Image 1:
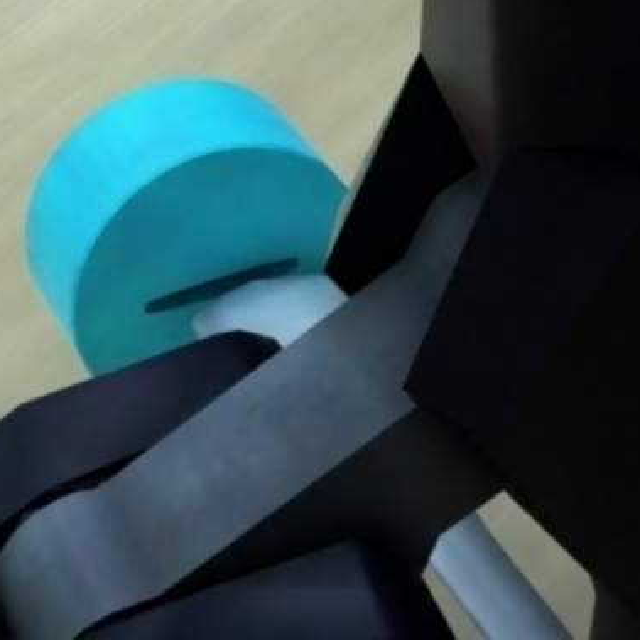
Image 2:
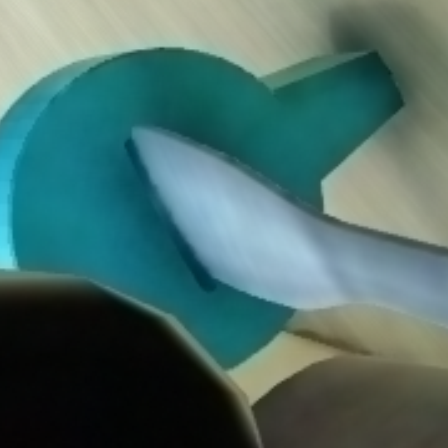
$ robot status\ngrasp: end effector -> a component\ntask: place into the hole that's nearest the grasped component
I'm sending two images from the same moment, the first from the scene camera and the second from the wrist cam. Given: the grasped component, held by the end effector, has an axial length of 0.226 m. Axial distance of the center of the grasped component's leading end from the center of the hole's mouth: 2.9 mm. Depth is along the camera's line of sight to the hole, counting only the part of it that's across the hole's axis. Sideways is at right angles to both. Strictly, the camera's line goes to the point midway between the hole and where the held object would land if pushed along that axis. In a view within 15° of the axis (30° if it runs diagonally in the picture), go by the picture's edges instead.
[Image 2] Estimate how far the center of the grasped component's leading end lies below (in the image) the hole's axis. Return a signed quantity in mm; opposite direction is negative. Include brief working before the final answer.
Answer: Leading end at (161, 194), hole at (171, 215)
Gap along the axis ≈ 2.9 mm
Pushed straight in, it lands at (154, 193)
Its miss has a component of 19.1 px toward the top of the picture
Scale that way ≈ 7.61 px/mm
Offset = 19.1 / 7.61 = 2.5 mm
Final answer: -2.5

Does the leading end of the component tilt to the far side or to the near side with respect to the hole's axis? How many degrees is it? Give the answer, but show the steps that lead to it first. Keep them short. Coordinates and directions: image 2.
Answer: If it were straight, the component would be seen about 19° from end-on
It's seen about 19° from end-on
Its rear end leans 19 - 19 = 0°
Final answer: 0°

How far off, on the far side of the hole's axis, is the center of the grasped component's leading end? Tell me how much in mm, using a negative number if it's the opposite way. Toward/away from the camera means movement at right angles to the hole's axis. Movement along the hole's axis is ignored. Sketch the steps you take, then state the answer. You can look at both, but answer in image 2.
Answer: Image 2: leading end at (161, 194), hole at (171, 215)
Image 1: leading end at (253, 285), hole at (222, 286)
Let g be the gap along the axis, d the offset away from image 2's camera, and s the offset downward in image 2
s ≈ -2.5 mm
In image 2 it looks -1.6 mm out along the axis: 0.33 g + 0.94 d + 0.02 s = -1.6
In image 1 it looks 2.5 mm out along the axis: 0.62 g + 0.38 d - 0.69 s = 2.5
Solving: g = 2.9 mm, d = -2.7 mm
Final answer: -2.7

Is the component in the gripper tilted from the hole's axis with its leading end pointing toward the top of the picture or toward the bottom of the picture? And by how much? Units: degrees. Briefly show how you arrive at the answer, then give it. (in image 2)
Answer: Leading end at (161, 194)
50 mm back along its center line: (313, 239)
If it were straight, that would be at (318, 212)
The difference has a component of 28.0 px toward the bottom of the picture
At about 9.87 px/mm, that's 28.0 / 9.87 = 2.8 mm
Its rear end leans asin(2.8 / 50) = 3° that way, so its leading end points toward the top of the picture
Final answer: up, 3°

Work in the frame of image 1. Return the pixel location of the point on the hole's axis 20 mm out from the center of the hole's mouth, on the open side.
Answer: (277, 360)

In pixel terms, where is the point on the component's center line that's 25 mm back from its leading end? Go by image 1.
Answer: (317, 376)

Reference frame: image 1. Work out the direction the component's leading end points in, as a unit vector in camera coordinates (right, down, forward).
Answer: [-0.29, -0.46, 0.84]

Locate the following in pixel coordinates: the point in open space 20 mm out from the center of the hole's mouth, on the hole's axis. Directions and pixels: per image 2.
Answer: (225, 222)

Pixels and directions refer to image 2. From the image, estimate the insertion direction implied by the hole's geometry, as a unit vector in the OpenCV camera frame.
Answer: [-0.28, 0.09, 0.96]

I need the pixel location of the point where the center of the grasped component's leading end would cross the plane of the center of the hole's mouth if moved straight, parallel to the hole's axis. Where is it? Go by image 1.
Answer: (245, 275)

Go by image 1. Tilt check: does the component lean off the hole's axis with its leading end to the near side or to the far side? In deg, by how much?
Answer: far side, 3°

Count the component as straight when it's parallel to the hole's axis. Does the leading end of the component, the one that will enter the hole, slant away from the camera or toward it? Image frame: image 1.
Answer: away

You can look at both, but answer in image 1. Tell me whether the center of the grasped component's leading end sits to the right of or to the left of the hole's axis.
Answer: right

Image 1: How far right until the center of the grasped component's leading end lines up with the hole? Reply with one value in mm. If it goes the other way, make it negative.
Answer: -3.5
